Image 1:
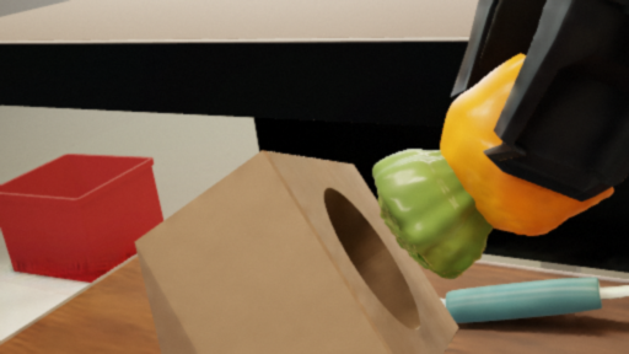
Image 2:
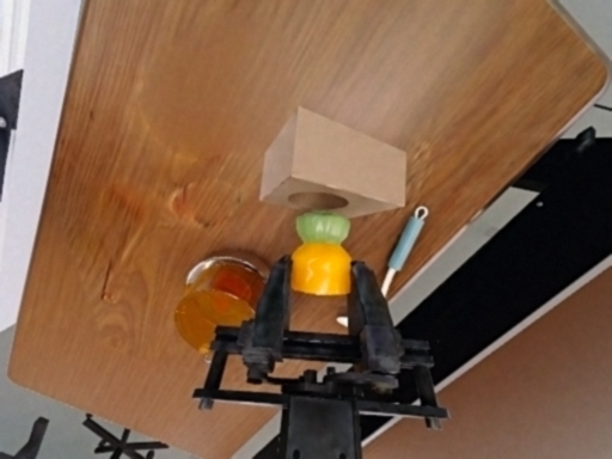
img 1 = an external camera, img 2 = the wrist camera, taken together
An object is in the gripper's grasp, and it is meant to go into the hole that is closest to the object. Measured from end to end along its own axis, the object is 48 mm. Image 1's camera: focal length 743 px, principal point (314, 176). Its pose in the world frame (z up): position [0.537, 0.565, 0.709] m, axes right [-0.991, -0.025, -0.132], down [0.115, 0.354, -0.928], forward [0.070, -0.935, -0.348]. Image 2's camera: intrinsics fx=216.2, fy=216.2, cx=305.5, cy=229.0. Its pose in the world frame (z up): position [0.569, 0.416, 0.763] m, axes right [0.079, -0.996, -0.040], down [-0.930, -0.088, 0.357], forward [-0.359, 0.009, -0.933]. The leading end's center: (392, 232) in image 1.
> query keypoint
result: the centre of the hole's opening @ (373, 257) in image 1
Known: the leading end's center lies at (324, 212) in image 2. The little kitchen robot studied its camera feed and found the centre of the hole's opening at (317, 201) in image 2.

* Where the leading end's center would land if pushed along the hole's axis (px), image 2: (325, 202)
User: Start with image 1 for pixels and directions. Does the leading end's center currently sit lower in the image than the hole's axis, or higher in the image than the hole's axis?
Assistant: Higher
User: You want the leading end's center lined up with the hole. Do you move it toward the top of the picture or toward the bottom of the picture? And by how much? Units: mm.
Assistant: Down, 2.3 mm
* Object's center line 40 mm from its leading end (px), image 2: (320, 277)
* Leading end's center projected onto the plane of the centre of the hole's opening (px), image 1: (371, 246)
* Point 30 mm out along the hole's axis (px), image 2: (313, 249)
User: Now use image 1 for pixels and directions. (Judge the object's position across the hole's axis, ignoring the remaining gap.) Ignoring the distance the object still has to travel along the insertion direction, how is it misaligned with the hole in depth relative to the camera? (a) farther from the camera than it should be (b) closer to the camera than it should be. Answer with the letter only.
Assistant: a
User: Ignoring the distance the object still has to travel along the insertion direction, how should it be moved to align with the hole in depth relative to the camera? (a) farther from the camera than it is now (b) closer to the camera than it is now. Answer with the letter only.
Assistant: b
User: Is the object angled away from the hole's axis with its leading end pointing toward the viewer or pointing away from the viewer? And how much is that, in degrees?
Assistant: Toward, 1.5°
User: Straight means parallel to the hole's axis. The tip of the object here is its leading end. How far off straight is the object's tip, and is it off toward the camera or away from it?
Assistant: 1.5°, toward the camera
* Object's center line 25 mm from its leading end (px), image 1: (485, 176)
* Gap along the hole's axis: 6.2 mm
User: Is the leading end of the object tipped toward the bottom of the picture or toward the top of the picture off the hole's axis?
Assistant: Up
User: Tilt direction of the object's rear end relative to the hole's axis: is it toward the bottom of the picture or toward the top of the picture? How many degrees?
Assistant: Down, 1.7°
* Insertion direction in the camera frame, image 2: [0.09, -0.99, 0.14]
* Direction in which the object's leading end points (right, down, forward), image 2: [0.08, -0.99, 0.11]
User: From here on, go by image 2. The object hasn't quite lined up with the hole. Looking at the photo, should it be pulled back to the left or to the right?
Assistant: It should be pulled back to the left.
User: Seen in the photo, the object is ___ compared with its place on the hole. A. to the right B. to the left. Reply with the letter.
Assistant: A
